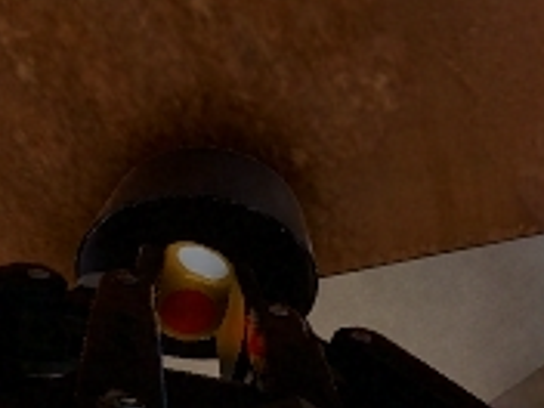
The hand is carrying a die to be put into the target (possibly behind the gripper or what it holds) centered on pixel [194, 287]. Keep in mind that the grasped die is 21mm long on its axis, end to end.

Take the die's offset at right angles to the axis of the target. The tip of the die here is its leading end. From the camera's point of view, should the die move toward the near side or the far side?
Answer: Toward the far side.

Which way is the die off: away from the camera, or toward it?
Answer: toward

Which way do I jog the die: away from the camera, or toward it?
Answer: away

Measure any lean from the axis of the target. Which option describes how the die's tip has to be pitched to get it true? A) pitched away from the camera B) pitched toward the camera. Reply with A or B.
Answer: B

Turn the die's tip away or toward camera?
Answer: toward
